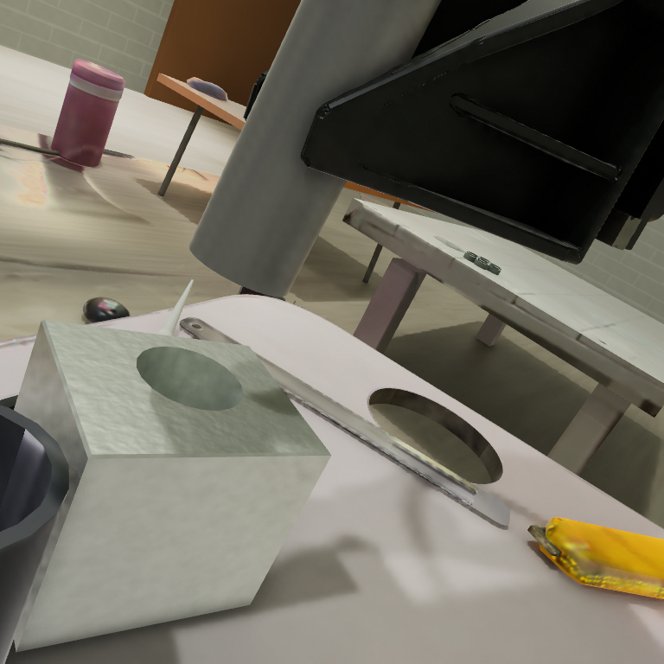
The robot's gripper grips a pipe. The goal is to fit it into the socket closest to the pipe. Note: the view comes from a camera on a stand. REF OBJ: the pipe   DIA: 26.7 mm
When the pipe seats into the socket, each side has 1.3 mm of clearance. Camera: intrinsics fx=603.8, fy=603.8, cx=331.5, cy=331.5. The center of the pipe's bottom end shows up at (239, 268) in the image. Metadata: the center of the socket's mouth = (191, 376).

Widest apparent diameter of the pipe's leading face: 109 px
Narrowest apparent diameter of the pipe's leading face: 27 px
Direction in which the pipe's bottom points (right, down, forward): [-0.47, 0.84, 0.27]
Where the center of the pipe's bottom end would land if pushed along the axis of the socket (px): (193, 377)
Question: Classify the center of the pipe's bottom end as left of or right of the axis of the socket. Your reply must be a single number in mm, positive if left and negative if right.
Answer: -1
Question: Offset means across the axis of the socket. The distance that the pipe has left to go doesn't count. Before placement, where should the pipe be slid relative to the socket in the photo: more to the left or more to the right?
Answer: It should be slid more to the left.
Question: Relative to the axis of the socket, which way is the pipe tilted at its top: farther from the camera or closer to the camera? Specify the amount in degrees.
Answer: 3° farther
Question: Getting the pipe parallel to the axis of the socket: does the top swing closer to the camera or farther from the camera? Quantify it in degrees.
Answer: 3° closer
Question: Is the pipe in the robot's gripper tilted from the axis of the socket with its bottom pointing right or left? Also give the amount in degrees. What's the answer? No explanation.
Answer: 3° left
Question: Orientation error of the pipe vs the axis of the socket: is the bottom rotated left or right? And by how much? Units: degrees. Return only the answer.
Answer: 3° left
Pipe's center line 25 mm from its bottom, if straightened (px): (279, 175)
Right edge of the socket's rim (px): (243, 396)
